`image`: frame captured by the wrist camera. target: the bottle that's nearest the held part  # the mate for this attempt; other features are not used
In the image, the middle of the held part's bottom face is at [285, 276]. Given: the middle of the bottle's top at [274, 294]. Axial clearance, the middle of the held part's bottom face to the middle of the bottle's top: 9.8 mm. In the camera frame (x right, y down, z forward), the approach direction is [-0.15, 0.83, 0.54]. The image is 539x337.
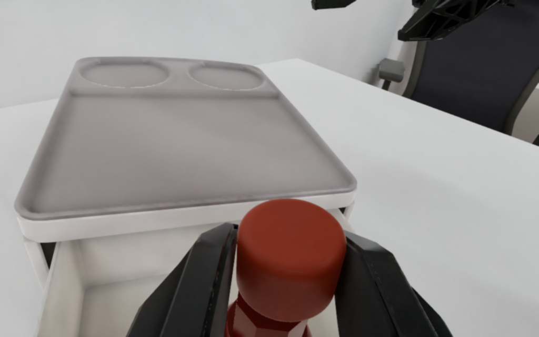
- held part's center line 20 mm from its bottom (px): [292, 228]
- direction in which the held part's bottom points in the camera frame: [-0.07, 0.84, 0.54]
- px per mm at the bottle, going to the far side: 2.6
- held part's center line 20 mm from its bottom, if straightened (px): [298, 229]
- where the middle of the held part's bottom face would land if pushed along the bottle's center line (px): [280, 296]
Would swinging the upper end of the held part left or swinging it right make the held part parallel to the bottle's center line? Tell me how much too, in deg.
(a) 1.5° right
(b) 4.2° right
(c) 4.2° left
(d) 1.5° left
b
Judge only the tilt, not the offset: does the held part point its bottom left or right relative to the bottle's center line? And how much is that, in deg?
right, 4.2°
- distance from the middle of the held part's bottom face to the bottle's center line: 2 mm
